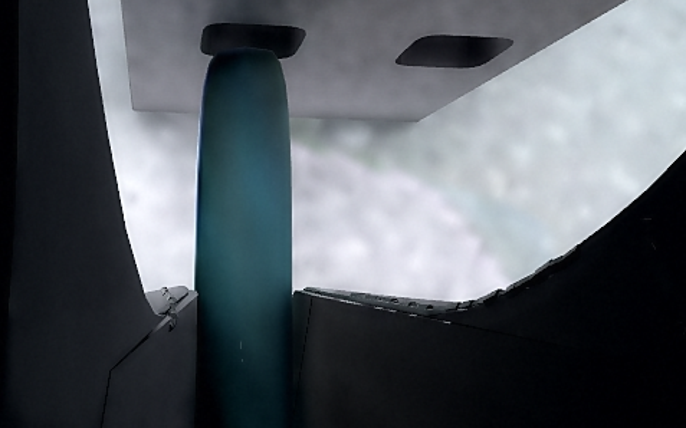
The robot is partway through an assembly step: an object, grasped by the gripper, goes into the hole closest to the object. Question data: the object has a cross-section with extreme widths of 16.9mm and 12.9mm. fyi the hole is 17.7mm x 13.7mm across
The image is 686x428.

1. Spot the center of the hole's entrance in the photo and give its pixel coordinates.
[251, 42]
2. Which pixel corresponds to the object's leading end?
[246, 57]
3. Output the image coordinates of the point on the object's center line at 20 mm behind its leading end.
[245, 192]
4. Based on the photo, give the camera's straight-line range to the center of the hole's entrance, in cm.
12.6 cm
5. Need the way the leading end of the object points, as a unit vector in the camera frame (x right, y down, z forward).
[0.00, -0.97, 0.23]
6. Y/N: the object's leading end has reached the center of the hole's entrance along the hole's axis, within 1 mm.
Yes
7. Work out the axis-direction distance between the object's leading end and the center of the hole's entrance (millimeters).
0.6
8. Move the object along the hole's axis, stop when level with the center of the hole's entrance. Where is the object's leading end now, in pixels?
[246, 52]
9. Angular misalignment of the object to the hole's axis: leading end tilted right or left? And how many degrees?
0 deg
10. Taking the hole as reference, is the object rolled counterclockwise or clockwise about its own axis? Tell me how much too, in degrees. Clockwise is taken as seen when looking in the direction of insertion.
7 deg counterclockwise
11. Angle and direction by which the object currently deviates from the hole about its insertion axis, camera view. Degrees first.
7° counterclockwise
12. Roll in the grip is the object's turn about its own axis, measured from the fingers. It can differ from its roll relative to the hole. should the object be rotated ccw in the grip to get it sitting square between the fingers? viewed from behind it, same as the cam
no
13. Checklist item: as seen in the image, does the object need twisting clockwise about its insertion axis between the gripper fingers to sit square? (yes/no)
Yes
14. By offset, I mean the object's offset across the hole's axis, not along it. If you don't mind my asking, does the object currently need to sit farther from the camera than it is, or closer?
closer
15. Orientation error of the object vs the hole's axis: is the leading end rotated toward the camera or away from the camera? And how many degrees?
10 deg away
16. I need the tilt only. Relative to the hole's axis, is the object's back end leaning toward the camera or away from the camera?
Toward
